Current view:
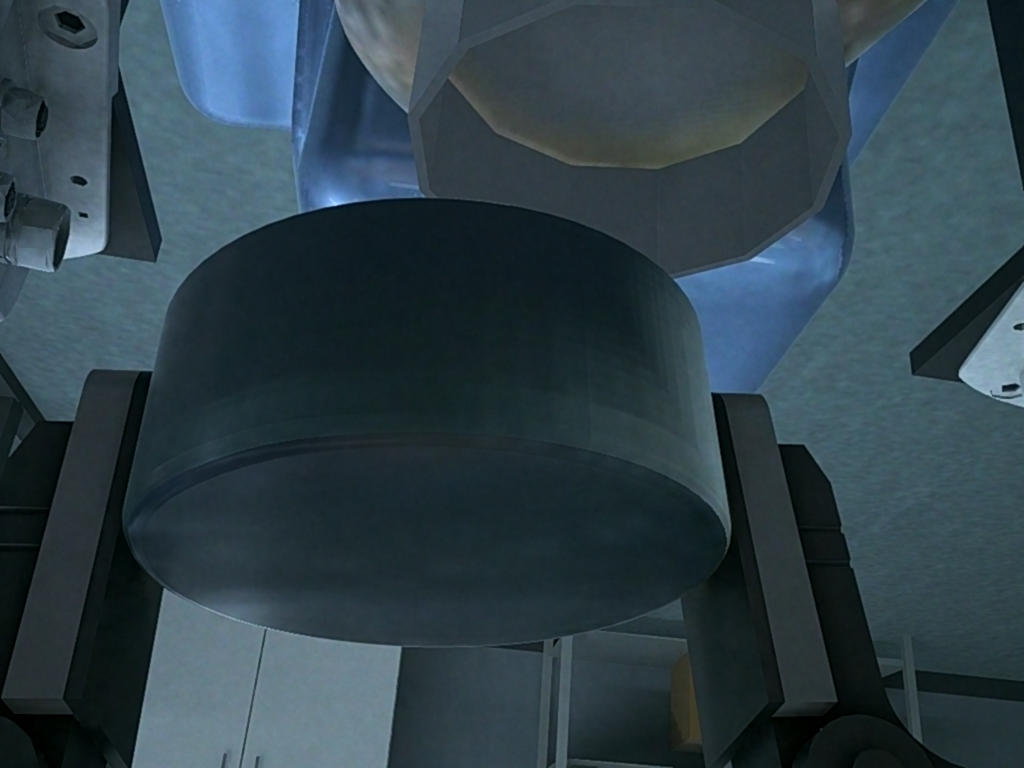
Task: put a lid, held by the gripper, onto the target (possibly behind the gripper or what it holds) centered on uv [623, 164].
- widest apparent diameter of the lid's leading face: 537 px
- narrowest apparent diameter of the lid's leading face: 281 px
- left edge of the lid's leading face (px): (171, 369)
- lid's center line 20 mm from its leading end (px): (434, 530)
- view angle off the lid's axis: 59°
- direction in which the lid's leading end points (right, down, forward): [-0.02, -0.87, 0.50]
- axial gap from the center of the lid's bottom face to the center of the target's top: 29.9 mm
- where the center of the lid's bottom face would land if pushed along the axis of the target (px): (463, 165)
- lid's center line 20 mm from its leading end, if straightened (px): (418, 532)

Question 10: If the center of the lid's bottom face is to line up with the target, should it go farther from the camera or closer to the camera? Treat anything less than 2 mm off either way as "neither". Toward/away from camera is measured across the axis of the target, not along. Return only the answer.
closer

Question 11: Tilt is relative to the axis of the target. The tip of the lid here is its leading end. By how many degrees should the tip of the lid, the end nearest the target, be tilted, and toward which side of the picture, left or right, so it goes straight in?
5° to the right

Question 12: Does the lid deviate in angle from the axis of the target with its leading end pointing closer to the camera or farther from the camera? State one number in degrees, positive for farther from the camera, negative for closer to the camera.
3

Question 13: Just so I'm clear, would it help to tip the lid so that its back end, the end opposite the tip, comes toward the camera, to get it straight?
No
